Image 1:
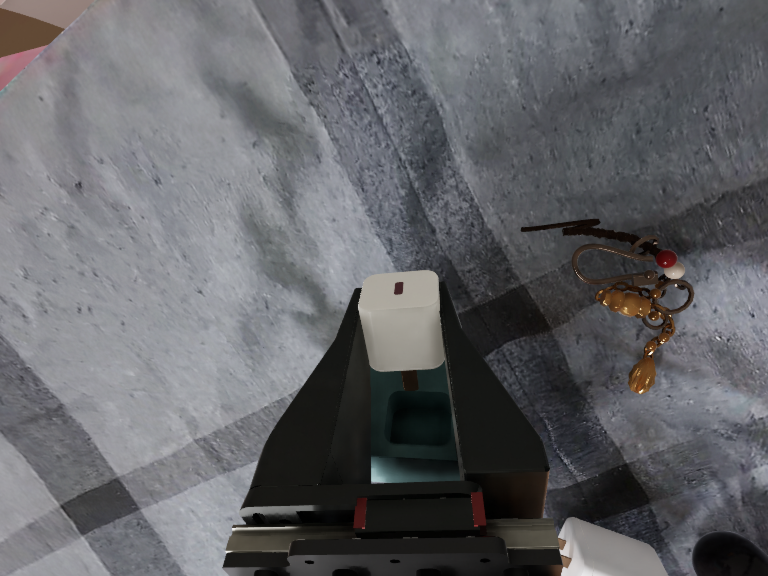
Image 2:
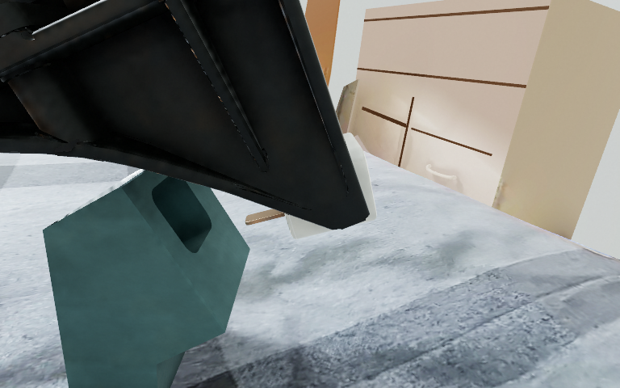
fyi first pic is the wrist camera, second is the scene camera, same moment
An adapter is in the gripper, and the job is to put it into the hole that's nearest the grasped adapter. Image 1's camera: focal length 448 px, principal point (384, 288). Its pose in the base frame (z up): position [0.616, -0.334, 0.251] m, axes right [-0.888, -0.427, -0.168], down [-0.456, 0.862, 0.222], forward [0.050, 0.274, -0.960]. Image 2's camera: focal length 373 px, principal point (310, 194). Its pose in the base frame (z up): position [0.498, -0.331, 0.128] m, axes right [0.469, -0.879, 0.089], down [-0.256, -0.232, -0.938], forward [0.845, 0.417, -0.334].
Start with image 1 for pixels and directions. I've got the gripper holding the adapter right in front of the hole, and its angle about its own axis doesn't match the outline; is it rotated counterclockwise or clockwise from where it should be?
It's rotated 4° counterclockwise from where it should be.
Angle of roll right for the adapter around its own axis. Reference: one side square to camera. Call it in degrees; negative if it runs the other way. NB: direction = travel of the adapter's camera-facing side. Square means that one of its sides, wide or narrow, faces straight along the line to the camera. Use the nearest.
-7
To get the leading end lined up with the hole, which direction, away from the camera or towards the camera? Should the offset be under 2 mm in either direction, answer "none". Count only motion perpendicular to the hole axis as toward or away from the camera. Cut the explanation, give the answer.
Towards
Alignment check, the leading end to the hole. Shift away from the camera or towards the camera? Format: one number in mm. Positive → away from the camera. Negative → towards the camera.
-8
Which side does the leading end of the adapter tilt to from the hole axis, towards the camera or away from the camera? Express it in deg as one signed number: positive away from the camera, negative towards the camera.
-14
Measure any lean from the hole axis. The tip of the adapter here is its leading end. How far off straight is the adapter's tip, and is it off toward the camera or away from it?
14°, toward the camera
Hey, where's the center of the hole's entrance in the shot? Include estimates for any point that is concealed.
(418, 416)
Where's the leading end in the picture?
(411, 378)
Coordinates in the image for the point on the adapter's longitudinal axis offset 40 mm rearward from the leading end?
(400, 299)
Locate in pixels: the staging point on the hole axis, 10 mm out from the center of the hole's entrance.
(416, 405)
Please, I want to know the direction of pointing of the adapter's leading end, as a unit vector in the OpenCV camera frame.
[0.14, 0.85, 0.51]
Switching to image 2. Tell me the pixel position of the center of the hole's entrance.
(185, 210)
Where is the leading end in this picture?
(240, 205)
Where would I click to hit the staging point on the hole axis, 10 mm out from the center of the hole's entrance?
(209, 197)
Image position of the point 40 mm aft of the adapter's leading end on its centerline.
(350, 177)
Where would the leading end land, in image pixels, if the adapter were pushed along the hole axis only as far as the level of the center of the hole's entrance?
(198, 226)
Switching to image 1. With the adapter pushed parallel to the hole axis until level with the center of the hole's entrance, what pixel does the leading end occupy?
(415, 400)
